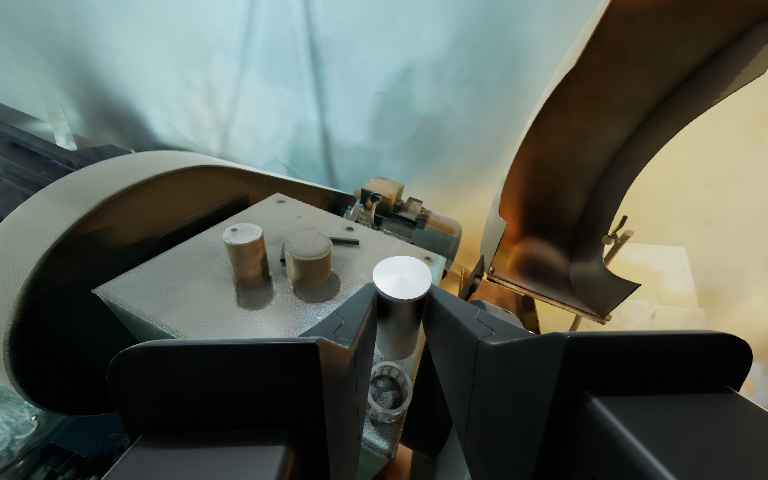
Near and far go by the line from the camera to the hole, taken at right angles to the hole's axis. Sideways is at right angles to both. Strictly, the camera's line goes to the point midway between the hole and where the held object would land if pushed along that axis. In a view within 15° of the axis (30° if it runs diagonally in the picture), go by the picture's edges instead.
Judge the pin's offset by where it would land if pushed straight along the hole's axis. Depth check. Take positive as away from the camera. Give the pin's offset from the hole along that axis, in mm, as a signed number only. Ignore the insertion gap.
+10.5
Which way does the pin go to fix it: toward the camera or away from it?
Toward the camera, 10.5 mm.
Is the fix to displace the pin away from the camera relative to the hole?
No
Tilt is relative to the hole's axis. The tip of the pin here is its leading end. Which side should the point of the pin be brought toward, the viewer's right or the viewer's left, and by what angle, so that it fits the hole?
The viewer's left, 9°
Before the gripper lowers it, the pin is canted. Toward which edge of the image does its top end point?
Left
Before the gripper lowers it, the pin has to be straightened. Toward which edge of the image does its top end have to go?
Right
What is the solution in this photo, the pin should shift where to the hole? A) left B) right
B
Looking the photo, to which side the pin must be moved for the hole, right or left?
Right
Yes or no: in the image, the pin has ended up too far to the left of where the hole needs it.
Yes
